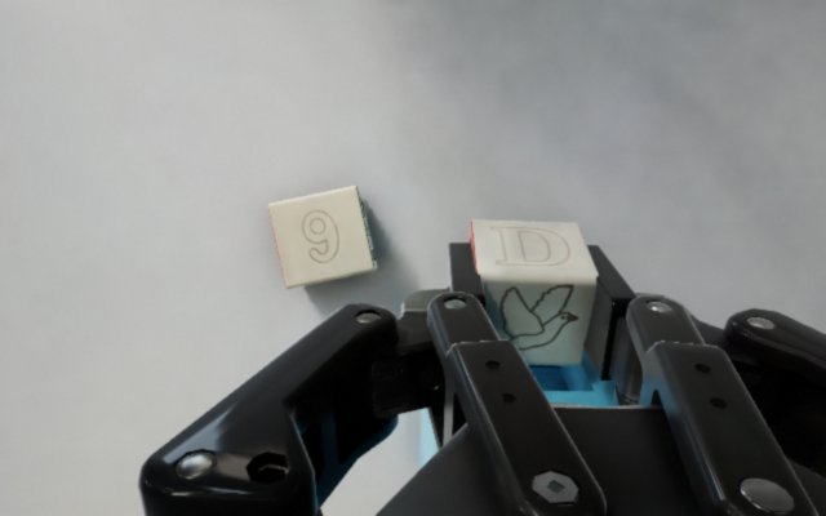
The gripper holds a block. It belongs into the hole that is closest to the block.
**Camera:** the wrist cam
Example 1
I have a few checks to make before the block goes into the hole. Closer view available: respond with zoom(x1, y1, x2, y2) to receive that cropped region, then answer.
zoom(400, 220, 630, 450)
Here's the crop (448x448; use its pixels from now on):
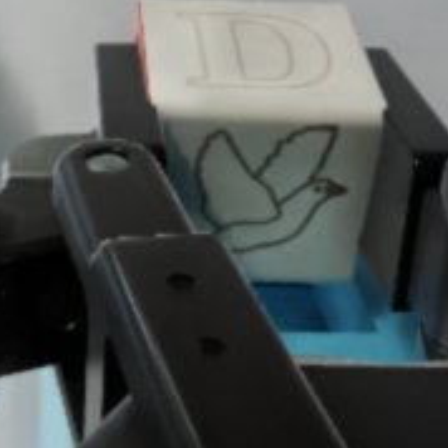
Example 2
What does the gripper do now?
Swing the block's rear end 8 degrees further from the camera, pivoting on its leading end. Turn it 3 degrees anticlockwise, as seen from its rear end. Move the block 3.2 mm to the right. Then slide it straight in.
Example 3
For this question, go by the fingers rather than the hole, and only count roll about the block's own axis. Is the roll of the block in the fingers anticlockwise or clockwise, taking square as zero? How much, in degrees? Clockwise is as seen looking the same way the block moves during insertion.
Clockwise, 1 degree
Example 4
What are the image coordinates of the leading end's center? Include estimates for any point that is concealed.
(230, 218)
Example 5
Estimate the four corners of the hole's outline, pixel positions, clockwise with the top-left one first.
(130, 214), (322, 218), (379, 333), (153, 330)
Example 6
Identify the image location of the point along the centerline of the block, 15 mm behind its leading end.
(242, 137)
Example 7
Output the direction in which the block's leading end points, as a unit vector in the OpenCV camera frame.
[-0.02, 0.84, 0.54]
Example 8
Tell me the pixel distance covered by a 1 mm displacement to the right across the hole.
6.7
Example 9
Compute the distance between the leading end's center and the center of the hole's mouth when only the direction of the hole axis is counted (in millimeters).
8.5 mm
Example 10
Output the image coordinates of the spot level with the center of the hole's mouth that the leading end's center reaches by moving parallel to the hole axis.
(224, 265)
